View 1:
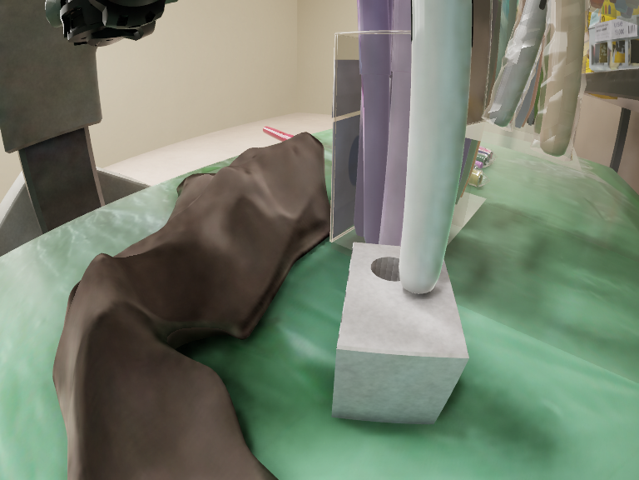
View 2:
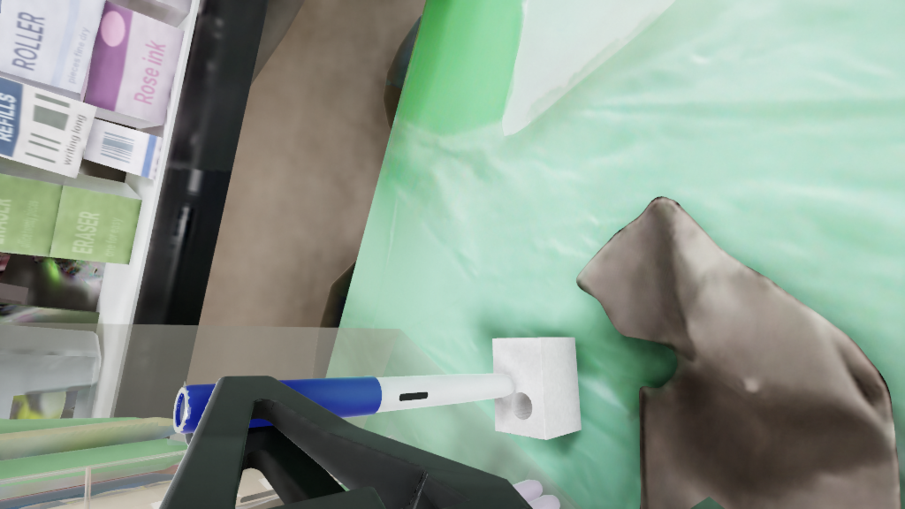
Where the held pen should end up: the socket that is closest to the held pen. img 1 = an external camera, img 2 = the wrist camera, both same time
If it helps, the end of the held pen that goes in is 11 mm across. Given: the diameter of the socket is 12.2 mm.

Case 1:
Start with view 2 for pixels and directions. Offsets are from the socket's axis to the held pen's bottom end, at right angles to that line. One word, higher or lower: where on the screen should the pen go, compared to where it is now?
lower
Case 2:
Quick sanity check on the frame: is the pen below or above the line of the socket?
Above
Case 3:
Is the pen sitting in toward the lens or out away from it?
out
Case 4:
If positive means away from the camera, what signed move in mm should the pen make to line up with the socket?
-4.4 mm
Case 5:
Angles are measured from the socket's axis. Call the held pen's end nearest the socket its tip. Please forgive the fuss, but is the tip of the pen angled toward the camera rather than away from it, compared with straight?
No
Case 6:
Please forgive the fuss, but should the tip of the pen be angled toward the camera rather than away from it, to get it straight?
Yes
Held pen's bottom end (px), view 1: (416, 286)
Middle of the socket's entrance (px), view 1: (391, 268)
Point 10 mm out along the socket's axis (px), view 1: (396, 238)
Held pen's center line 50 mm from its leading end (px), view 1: (440, 83)
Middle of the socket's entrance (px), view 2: (521, 405)
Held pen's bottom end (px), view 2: (508, 384)
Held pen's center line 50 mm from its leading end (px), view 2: (433, 390)
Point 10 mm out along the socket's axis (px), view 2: (508, 408)
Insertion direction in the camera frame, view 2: [0.72, 0.13, 0.68]
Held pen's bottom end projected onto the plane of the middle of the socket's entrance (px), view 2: (510, 384)
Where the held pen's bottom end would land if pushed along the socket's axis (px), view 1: (415, 290)
